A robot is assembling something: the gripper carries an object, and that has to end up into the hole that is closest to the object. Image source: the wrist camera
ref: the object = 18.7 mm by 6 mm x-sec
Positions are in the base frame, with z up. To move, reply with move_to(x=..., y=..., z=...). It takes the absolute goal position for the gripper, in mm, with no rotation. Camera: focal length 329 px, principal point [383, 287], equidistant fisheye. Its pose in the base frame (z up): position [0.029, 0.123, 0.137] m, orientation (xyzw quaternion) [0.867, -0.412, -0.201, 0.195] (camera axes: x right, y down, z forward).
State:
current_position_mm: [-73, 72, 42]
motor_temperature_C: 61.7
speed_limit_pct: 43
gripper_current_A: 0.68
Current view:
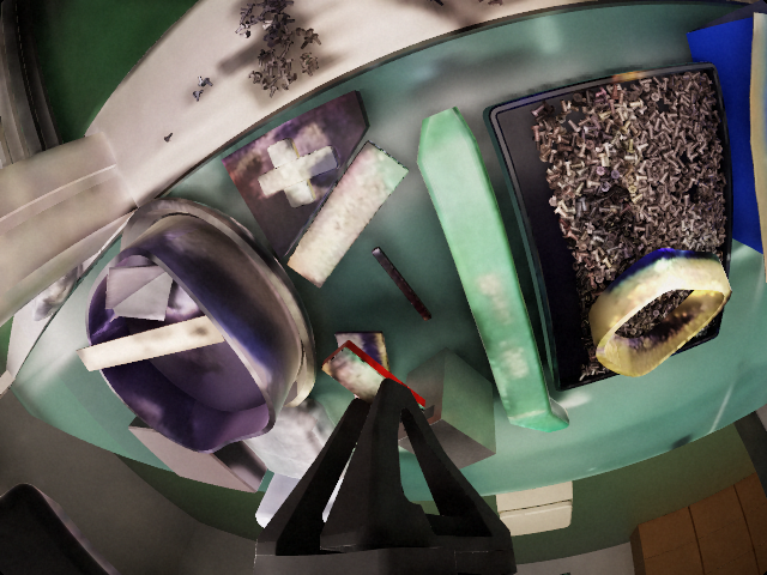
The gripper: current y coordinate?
72
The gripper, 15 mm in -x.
move_to(x=-88, y=72, z=42)
